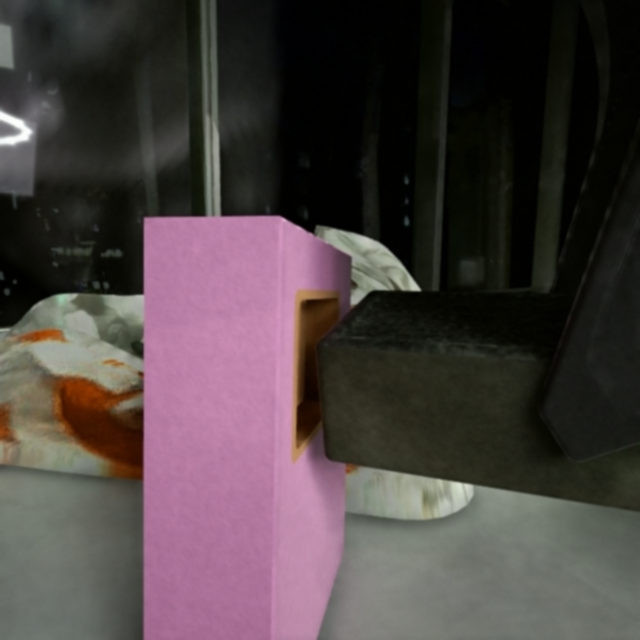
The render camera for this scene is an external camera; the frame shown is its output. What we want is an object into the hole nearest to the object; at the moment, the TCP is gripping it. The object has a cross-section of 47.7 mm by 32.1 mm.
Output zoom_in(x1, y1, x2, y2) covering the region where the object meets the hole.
zoom_in(250, 170, 600, 520)
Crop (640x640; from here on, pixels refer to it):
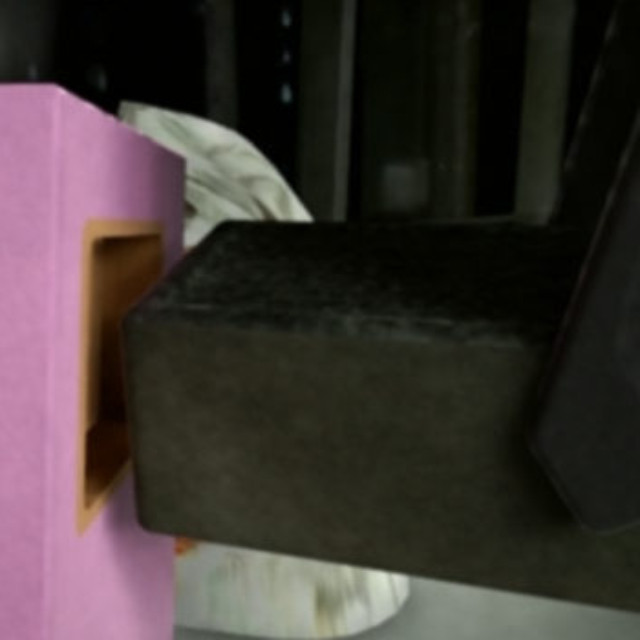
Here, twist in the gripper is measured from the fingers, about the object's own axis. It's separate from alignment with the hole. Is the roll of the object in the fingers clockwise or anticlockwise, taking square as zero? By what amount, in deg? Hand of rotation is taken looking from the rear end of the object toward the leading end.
11° anticlockwise
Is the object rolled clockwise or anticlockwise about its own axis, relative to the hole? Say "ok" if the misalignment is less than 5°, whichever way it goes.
anticlockwise
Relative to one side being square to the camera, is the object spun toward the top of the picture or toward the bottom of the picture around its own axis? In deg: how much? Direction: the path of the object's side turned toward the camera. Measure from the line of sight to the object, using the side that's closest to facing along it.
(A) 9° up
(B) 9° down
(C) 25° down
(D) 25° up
C
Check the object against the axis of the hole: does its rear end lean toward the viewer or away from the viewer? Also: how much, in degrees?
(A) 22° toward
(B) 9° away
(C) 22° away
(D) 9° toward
D
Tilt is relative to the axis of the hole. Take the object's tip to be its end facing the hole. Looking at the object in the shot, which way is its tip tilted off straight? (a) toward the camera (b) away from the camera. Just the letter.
b
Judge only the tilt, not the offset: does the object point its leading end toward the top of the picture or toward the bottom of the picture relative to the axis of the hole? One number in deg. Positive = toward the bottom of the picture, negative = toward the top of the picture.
-1
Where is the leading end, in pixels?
[179, 356]
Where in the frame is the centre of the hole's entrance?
[129, 349]
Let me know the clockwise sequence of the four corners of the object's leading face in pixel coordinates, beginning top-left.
[112, 313], [216, 217], [224, 385], [131, 535]
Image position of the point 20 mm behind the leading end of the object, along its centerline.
[312, 367]
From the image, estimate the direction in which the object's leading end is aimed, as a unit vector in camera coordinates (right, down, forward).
[-0.93, -0.04, 0.37]
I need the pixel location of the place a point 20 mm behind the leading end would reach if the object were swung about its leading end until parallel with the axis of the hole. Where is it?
[314, 364]
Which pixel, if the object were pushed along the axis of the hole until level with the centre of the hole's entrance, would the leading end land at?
[129, 353]
